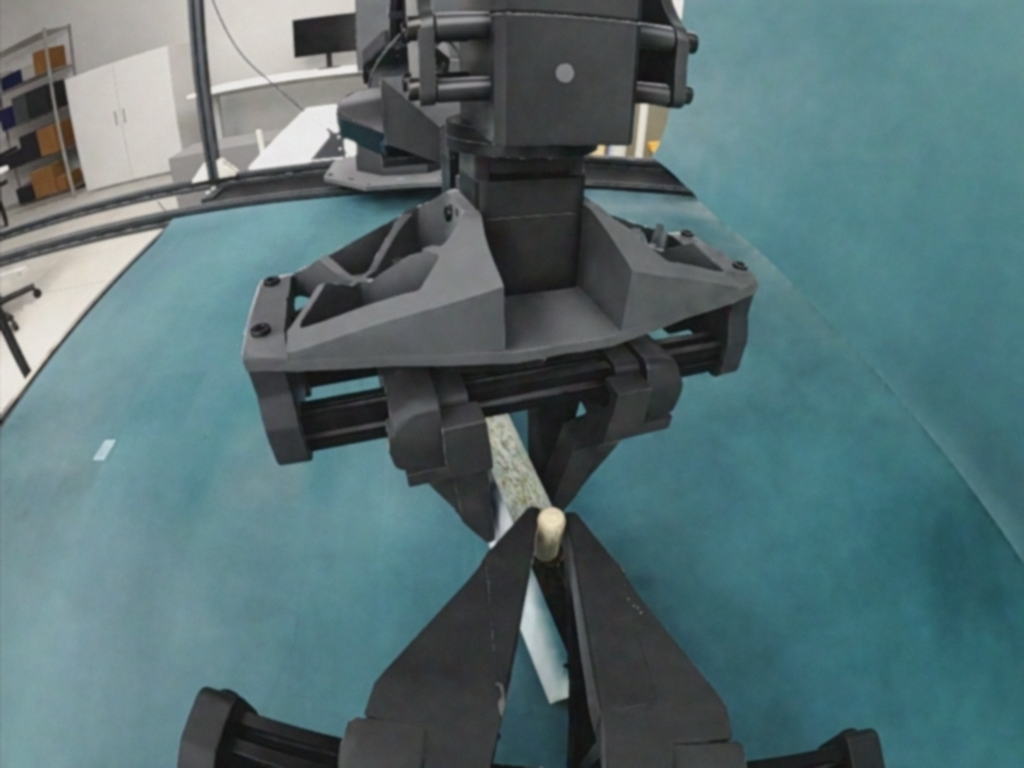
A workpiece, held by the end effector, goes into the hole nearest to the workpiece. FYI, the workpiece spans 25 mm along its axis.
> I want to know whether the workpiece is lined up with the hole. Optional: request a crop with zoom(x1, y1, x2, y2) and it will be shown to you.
zoom(460, 450, 580, 570)
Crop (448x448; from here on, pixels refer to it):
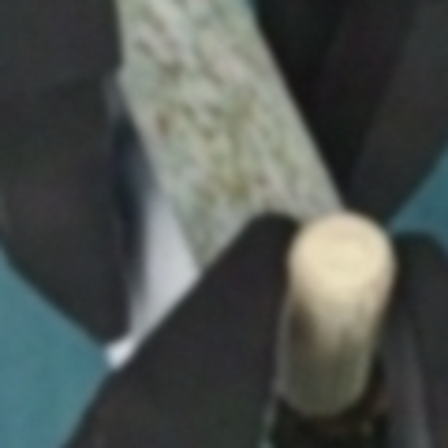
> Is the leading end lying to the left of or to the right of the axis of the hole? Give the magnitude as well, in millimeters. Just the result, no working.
left, 2 mm
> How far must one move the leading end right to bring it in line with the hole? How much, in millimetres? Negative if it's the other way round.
2
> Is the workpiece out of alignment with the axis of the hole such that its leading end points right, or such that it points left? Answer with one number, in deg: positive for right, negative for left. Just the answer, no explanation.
-1.1
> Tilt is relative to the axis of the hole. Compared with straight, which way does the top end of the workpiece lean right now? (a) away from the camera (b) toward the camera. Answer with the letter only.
b
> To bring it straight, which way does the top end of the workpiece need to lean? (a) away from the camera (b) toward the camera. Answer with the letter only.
a
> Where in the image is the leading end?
(317, 383)
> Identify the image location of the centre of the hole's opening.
(342, 396)
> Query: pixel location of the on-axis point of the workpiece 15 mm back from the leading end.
(333, 305)
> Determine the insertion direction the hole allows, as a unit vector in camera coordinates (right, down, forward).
[-0.04, 0.78, 0.63]
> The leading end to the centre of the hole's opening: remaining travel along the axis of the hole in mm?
1 mm
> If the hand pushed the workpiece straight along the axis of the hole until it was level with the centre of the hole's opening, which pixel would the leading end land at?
(315, 391)
